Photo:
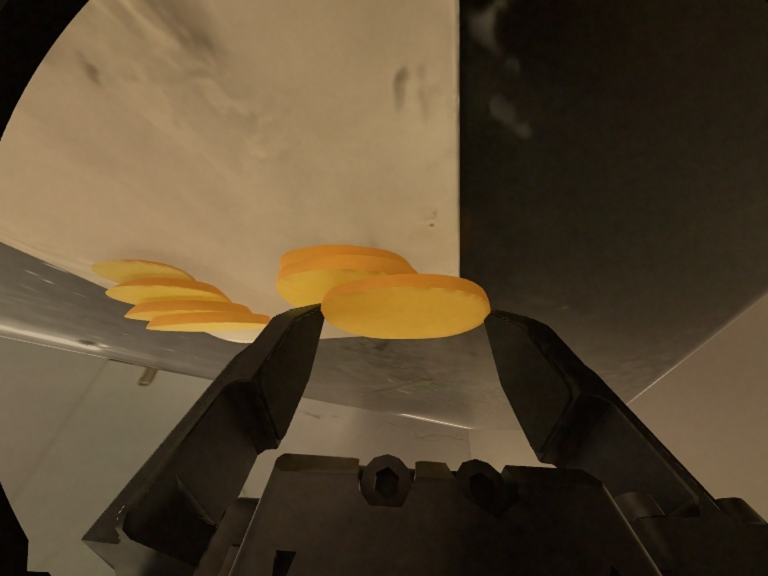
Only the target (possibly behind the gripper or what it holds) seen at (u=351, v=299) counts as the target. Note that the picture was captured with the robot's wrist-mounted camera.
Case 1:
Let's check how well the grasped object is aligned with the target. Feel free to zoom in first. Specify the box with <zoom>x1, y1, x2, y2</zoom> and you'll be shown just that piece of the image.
<zoom>170, 140, 600, 570</zoom>
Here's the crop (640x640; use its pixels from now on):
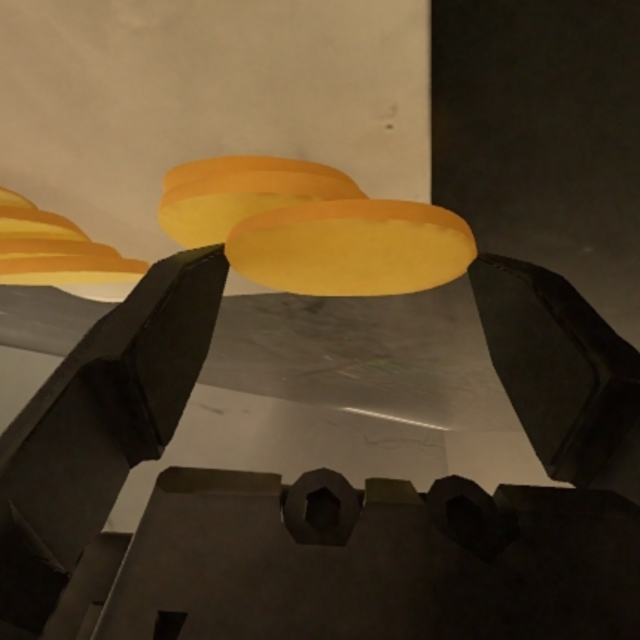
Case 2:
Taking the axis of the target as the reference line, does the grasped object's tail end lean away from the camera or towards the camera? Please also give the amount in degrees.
Away, 1 degree
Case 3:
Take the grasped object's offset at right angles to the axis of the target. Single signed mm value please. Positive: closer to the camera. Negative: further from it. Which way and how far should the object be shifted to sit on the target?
-5.6
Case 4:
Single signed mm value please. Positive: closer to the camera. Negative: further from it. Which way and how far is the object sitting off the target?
5.6
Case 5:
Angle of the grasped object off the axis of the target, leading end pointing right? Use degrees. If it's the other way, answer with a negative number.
-1
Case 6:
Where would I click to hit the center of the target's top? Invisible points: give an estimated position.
[270, 237]
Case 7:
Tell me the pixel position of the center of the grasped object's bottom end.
[347, 248]
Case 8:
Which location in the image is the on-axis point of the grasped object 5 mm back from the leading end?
[348, 263]
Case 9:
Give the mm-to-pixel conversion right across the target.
3.1
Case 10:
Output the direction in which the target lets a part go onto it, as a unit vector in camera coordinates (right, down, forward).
[0.04, -0.84, 0.54]
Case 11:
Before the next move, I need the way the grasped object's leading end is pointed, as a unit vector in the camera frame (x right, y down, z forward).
[0.03, -0.84, 0.54]
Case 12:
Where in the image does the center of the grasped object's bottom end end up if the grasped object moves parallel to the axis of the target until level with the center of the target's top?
[347, 233]
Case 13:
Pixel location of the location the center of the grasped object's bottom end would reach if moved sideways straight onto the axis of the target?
[268, 251]
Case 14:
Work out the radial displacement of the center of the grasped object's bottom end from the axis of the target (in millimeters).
25.3 mm
